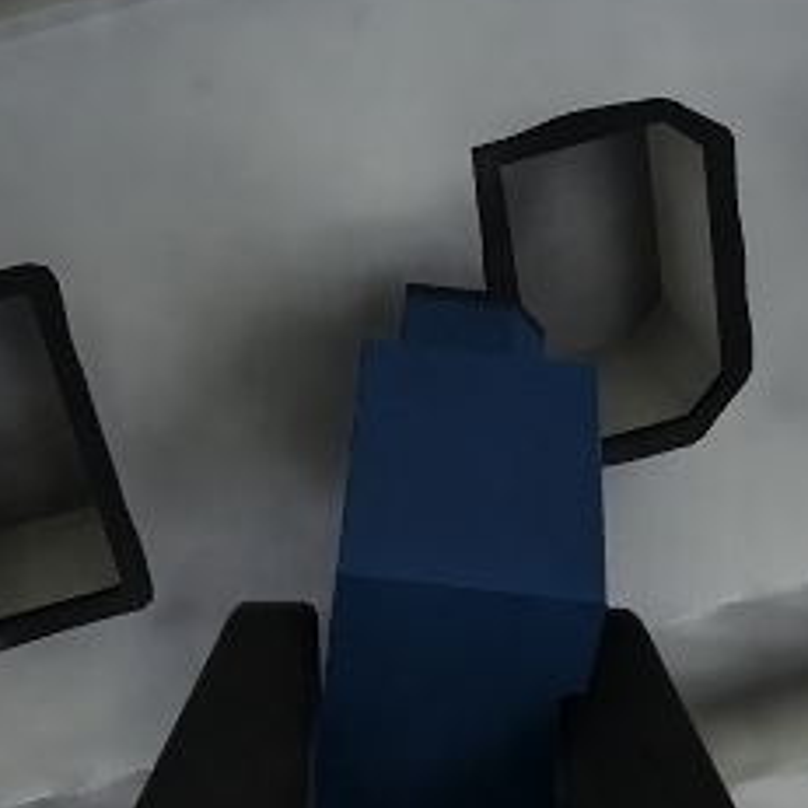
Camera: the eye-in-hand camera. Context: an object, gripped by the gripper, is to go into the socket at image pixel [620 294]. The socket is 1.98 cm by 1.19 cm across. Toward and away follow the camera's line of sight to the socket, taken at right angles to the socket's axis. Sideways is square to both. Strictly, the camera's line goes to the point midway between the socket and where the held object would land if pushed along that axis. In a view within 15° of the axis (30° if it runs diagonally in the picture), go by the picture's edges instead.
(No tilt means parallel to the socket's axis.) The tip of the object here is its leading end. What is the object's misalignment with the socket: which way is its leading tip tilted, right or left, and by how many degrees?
Right, 18 degrees
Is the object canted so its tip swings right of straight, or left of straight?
Right
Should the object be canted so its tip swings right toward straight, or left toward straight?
Left
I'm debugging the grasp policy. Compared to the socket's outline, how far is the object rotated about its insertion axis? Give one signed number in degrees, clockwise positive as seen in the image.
16°
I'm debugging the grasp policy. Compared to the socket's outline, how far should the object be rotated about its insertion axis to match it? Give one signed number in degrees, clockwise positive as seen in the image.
-16°
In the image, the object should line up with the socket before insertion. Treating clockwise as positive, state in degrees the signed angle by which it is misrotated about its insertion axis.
+16°
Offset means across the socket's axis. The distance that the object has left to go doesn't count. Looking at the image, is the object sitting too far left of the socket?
Yes
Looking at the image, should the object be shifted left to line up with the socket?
No
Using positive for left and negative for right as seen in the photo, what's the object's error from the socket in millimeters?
+11.3 mm
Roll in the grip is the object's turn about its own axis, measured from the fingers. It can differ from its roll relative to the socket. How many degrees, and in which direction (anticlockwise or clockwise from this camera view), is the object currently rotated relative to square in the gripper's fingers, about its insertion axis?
6°, clockwise
